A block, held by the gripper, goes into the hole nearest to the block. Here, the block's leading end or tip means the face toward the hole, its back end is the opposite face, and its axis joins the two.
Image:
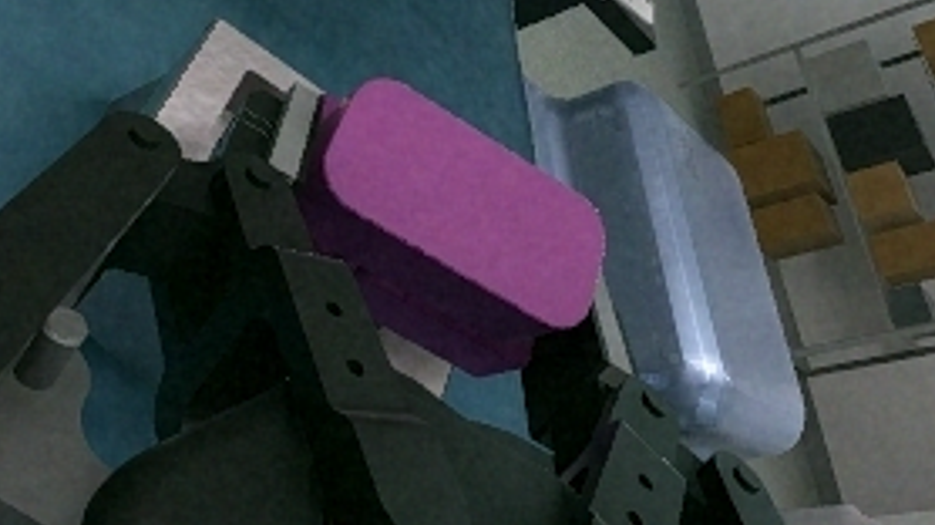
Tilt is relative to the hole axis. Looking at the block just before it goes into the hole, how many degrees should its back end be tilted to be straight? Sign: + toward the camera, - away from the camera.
-7°

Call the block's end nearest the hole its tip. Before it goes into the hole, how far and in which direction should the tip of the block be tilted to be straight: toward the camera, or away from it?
7° toward the camera

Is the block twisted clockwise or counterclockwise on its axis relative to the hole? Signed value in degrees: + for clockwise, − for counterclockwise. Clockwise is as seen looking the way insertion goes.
-1

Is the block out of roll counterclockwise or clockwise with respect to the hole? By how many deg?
Counterclockwise, 1°
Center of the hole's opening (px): (332, 197)
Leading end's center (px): (385, 248)
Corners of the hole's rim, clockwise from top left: (248, 67), (457, 213), (417, 330), (181, 178)
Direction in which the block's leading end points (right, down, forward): [-0.45, 0.41, 0.80]
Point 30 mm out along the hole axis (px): (402, 154)
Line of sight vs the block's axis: 28°
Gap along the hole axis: 10.1 mm
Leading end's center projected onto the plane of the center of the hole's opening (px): (362, 260)
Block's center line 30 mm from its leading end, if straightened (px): (467, 209)
